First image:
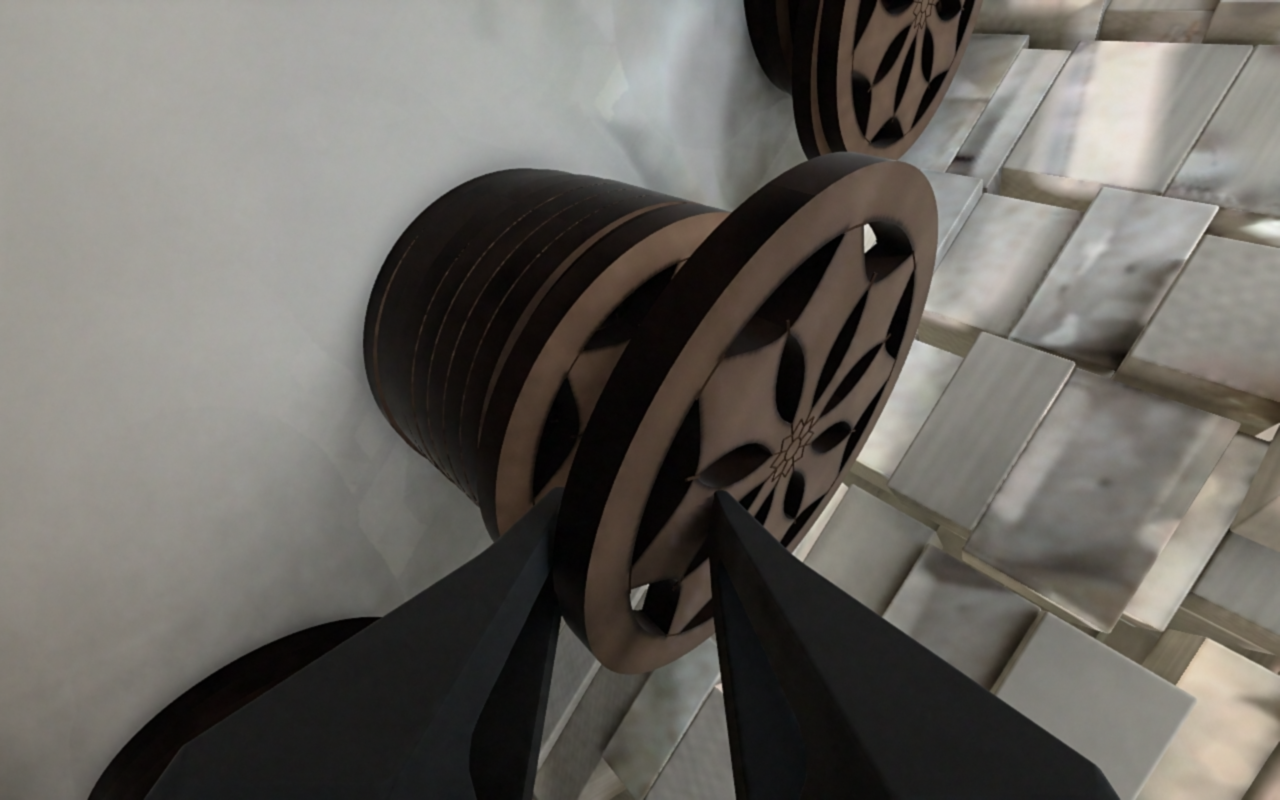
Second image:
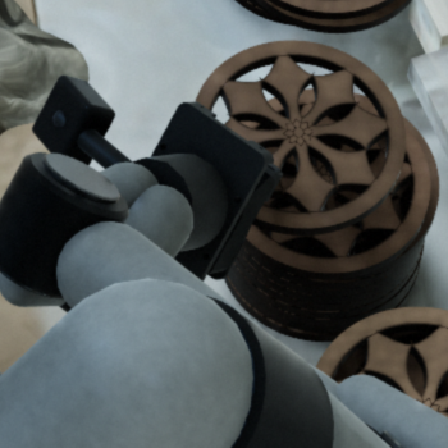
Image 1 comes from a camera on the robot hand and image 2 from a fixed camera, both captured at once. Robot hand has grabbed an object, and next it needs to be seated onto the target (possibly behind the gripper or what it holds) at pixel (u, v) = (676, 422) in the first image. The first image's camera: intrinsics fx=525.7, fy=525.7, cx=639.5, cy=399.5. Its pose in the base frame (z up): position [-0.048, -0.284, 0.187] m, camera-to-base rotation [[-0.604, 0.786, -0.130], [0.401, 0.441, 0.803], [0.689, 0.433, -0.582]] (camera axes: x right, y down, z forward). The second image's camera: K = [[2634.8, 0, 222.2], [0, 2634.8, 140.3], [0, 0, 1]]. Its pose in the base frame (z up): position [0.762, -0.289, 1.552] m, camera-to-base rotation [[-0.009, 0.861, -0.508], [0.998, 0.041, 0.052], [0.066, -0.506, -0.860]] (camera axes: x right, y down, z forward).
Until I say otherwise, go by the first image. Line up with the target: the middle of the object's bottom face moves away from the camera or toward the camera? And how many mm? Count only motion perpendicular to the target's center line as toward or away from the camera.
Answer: 19.7 mm away
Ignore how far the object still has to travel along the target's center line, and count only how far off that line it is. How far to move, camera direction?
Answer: 19.7 mm away from the camera.
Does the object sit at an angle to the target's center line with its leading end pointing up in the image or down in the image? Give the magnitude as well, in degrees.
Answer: 1° up
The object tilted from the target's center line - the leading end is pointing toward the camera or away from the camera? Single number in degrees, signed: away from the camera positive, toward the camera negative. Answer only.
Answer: -1
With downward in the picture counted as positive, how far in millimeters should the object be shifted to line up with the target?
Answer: +10.8 mm
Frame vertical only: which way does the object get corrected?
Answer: Toward the bottom
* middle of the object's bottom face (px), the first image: (761, 430)
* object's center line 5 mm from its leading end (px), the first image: (777, 439)
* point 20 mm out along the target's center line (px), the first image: (722, 451)
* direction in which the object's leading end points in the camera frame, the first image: [-0.69, -0.45, 0.56]
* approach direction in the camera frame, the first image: [-0.69, -0.43, 0.58]
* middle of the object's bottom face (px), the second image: (296, 140)
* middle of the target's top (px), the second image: (325, 178)
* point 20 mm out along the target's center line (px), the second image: (328, 163)
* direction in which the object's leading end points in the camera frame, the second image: [-0.09, 0.50, 0.86]
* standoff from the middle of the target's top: 35.7 mm
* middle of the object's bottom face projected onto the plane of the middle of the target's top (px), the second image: (291, 168)
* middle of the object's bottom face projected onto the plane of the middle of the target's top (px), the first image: (665, 375)
